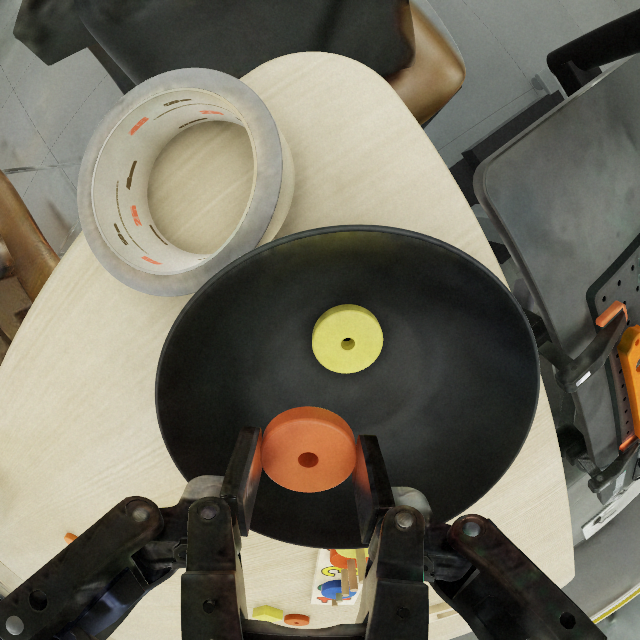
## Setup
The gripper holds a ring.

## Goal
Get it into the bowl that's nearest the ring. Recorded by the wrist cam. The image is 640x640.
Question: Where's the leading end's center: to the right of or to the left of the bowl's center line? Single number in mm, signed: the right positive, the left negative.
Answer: -19.0

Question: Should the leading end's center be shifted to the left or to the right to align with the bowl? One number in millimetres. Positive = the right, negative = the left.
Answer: 19.0

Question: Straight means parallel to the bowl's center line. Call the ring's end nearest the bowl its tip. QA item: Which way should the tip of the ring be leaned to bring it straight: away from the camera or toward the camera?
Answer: The tip should be leaned 4.8° toward the camera.

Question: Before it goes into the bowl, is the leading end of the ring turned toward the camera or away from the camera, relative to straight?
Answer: away

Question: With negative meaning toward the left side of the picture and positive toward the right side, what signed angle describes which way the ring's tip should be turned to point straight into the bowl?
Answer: +1.8°

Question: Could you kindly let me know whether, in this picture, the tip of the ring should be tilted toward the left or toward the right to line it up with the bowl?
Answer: The tip should be tilted toward the right.

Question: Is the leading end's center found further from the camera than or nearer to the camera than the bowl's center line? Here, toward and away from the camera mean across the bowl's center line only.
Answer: Nearer

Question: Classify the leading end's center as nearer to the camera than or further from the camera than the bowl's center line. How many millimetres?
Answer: 3.7 mm nearer
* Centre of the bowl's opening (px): (355, 445)
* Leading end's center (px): (308, 444)
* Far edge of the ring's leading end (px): (311, 477)
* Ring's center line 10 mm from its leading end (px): (308, 459)
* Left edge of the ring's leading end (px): (263, 445)
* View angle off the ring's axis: 36.5°
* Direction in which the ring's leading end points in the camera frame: [-0.02, -0.25, 0.97]
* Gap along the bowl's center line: 2.2 mm
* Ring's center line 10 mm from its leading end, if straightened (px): (307, 461)
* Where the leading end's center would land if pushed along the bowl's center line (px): (308, 440)
